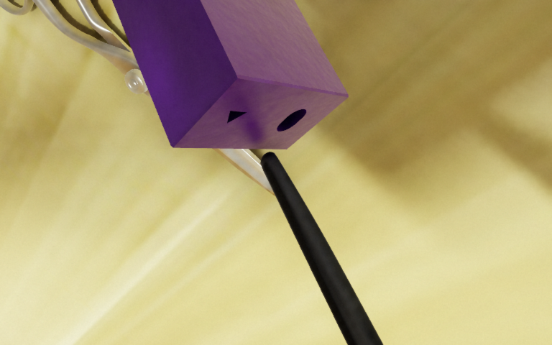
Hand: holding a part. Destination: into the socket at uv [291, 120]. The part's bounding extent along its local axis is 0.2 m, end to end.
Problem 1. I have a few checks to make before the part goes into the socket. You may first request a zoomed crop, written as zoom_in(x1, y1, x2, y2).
zoom_in(160, 40, 430, 310)
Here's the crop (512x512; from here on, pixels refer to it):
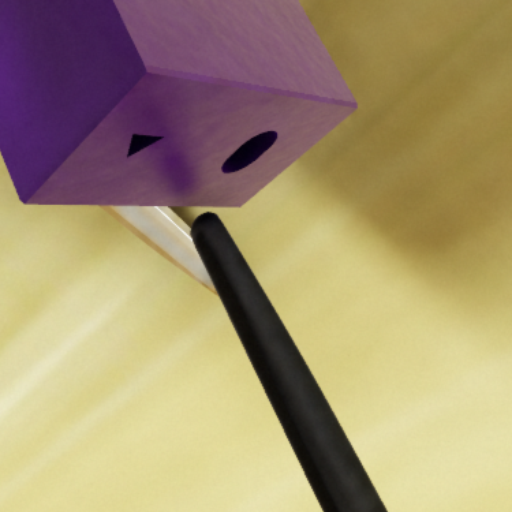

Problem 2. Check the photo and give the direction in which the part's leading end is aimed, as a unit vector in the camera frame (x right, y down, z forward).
[-0.44, -0.82, 0.37]

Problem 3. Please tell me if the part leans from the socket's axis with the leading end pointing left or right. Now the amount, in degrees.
Left, 2.2°

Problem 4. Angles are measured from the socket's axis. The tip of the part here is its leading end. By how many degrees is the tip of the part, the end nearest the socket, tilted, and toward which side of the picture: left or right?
2.2° to the left

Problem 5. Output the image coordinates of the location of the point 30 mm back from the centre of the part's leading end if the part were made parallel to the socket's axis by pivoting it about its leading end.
[319, 469]

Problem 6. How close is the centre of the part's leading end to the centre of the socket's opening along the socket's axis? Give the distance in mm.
1.7 mm

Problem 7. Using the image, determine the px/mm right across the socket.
9.6

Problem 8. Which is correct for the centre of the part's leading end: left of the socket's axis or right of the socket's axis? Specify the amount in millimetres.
Left, 7.9 mm

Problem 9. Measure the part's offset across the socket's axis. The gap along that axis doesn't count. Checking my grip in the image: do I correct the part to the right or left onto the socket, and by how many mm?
Right, 7.9 mm

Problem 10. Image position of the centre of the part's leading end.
[199, 217]

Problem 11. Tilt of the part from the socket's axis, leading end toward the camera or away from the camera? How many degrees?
Away, 2.6°

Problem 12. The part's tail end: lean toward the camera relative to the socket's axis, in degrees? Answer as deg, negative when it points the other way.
2.6

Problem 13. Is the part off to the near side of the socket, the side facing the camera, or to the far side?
far

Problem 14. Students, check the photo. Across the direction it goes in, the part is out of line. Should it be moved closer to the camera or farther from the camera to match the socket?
Closer

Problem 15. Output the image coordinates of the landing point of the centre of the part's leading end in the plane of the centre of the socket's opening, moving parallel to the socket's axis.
[193, 204]

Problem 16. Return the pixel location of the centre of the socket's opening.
[249, 152]
